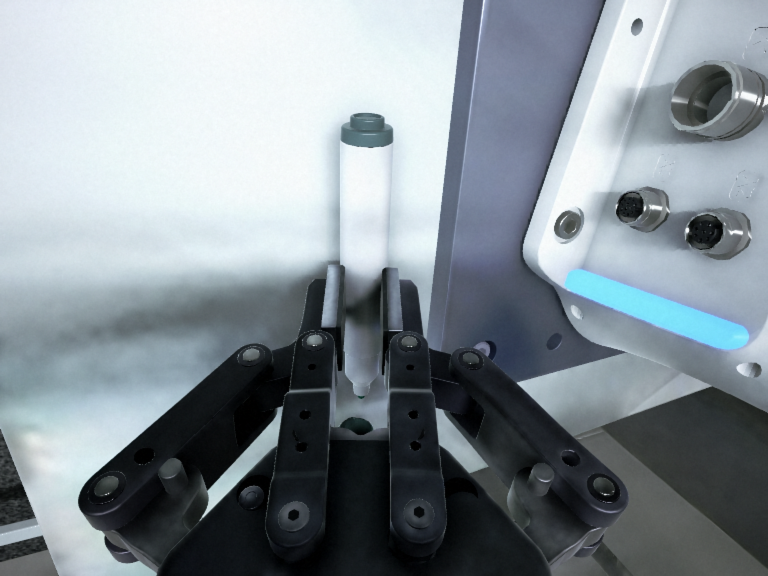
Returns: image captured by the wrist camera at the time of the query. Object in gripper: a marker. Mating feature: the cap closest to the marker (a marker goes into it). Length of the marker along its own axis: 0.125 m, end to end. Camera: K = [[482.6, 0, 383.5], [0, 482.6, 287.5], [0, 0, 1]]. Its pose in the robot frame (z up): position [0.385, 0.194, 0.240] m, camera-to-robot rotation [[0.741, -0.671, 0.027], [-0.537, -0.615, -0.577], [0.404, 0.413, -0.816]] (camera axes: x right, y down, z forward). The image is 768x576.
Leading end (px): [361, 397]
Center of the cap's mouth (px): [355, 429]
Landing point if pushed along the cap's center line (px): [360, 425]
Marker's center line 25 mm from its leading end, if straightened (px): [361, 351]

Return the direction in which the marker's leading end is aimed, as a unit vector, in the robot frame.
[-0.59, -0.80, -0.09]

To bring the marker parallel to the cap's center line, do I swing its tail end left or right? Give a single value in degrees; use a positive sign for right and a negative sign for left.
0

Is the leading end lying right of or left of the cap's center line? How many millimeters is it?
2.3 mm right

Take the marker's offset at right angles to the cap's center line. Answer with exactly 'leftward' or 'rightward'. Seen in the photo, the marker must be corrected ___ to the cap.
leftward

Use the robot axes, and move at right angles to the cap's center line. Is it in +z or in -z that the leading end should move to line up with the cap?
+z

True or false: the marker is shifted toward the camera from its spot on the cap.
False

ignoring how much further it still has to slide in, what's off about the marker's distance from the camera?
it's too far

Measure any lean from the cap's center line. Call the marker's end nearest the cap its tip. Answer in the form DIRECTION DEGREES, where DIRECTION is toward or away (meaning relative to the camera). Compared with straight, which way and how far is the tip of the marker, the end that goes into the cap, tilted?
away 6

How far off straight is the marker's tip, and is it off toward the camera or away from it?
6°, away from the camera

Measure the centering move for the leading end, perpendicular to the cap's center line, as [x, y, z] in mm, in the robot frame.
[-2.3, 1.9, 1.3]
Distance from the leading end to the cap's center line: 3.3 mm
